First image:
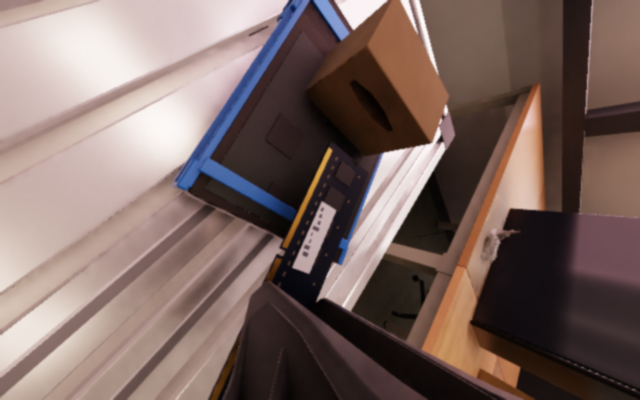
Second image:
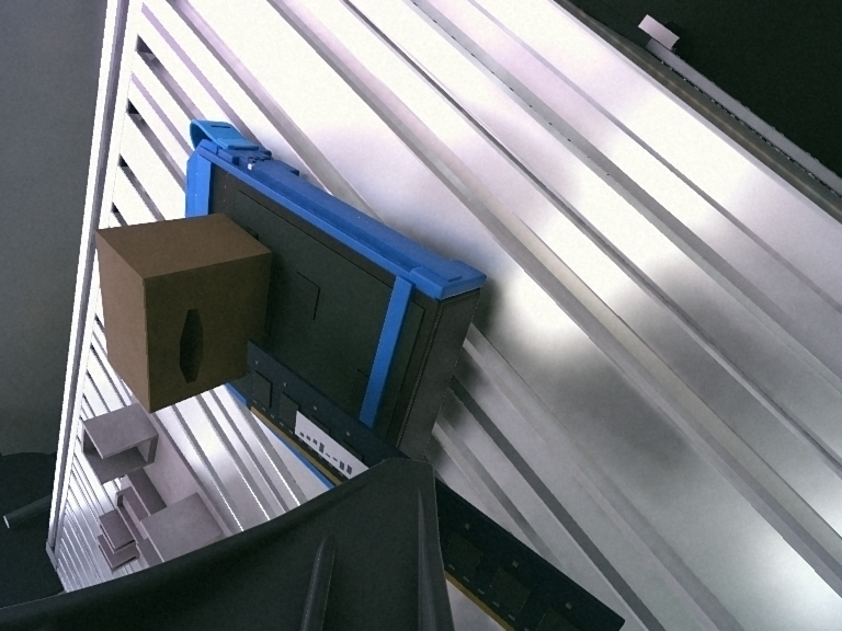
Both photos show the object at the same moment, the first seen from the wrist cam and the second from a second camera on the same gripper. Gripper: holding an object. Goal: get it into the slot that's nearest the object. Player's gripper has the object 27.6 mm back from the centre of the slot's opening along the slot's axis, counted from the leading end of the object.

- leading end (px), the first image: [350, 158]
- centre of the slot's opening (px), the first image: [372, 107]
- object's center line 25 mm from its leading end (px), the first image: [331, 201]
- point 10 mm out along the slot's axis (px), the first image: [365, 122]
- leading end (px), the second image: [248, 373]
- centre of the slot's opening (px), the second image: [191, 347]
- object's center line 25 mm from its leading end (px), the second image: [294, 411]
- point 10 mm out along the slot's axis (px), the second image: [205, 362]
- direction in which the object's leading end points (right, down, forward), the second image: [-0.77, -0.44, 0.45]
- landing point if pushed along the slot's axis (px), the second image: [206, 332]
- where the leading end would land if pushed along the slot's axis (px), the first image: [369, 118]
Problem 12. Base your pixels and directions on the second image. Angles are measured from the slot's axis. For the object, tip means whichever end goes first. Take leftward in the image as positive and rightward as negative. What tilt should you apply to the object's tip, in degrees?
-5°
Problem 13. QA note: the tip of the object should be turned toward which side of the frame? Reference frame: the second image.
Right
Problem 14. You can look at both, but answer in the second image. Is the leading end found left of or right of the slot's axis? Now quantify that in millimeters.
7.8 mm right
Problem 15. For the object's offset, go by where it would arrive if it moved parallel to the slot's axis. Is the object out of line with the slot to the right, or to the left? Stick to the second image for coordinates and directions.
right
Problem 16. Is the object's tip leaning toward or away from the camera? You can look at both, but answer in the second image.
It's leaning away from the camera.
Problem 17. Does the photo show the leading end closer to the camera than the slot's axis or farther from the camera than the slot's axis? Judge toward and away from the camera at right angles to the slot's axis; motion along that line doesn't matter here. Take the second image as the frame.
closer
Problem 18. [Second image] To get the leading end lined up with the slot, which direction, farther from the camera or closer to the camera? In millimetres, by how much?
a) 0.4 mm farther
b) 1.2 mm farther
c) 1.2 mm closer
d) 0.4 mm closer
b
